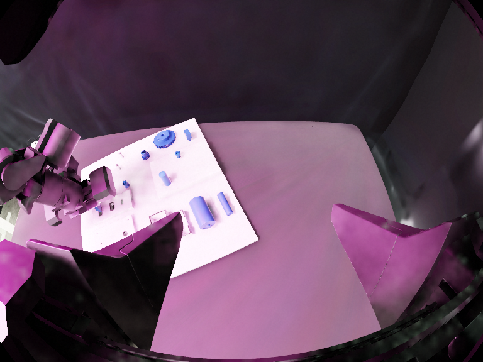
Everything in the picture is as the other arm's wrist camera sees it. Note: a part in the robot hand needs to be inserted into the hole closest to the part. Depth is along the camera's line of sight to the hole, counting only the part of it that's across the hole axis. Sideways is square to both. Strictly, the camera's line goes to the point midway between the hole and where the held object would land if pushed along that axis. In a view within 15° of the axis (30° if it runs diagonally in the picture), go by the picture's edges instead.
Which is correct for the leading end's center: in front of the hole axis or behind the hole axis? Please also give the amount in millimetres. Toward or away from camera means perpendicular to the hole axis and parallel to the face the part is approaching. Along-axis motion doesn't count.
Can't tell exactly from this view: probably between 7.0 mm in front and 8.0 mm behind. I'd look again from closer, or from another side.
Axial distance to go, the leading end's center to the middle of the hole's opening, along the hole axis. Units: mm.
Unclear at this size: about 0 to 34 mm. A closer look would settle it.
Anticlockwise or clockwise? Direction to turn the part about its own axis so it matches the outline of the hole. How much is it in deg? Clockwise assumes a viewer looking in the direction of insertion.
Can't tell exactly from this view: somewhere between 37° clockwise and 8° anticlockwise. A closer look or another angle would help.
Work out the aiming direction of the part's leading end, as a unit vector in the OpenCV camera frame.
[0.04, 0.54, 0.84]
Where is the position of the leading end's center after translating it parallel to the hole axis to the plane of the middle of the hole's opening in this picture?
(100, 209)
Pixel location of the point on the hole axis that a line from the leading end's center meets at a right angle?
(99, 211)
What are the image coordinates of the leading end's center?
(100, 208)
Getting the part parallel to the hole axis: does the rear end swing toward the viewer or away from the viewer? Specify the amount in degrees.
Unclear from this view: somewhere between 32° toward and 11° away. I'd look again from closer, or from another side.
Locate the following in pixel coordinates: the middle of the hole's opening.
(100, 211)
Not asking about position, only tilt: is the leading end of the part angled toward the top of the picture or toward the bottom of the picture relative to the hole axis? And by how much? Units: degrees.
Hard to tell from this view: somewhere between 25° up and 18° down. I'd look again from closer, or from another side.
